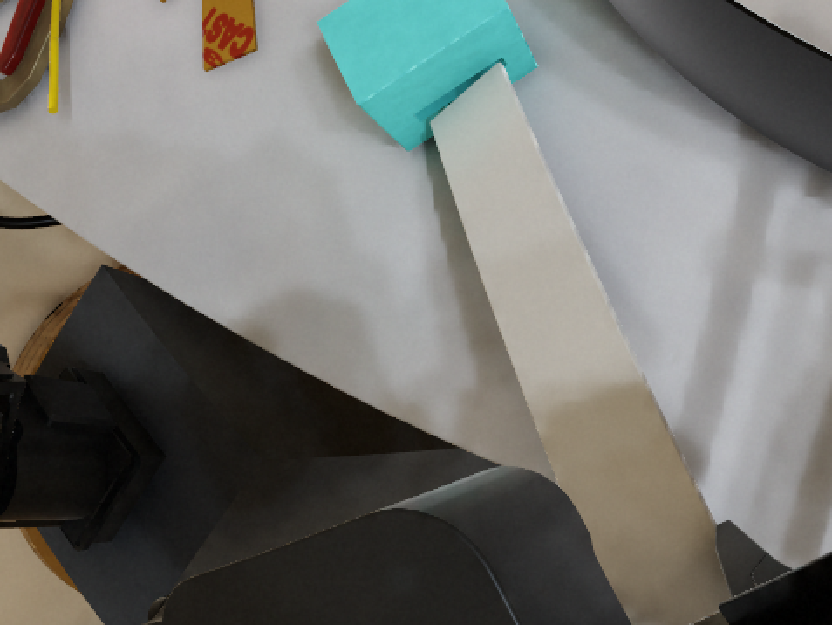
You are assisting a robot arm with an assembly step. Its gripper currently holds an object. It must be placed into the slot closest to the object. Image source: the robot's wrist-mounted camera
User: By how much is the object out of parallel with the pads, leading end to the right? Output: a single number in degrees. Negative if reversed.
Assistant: -2

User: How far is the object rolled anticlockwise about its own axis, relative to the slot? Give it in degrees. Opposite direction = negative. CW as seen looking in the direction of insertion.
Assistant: 17

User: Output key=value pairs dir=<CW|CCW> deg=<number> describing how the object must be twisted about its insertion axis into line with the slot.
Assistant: dir=CW deg=17

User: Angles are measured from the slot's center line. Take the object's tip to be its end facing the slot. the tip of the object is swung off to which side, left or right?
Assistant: right

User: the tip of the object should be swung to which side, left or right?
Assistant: left

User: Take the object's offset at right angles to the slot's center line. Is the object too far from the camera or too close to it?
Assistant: Too close to the camera, by 5.7 mm.

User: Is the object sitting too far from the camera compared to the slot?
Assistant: No

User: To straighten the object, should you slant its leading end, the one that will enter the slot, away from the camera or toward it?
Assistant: toward

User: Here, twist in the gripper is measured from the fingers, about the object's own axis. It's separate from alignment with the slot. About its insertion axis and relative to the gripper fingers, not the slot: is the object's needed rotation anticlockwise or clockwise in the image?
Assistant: clockwise

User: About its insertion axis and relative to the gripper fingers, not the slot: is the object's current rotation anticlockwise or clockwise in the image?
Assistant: anticlockwise
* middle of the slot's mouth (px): [460, 89]
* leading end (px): [465, 93]
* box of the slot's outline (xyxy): [413, 56, 507, 122]
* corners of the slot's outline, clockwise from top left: [413, 115], [502, 56], [507, 65], [419, 122]
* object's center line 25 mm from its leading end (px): [481, 136]
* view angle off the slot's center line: 59°
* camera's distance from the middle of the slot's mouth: 31.4 cm
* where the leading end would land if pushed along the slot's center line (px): [458, 82]
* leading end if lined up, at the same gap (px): [466, 100]
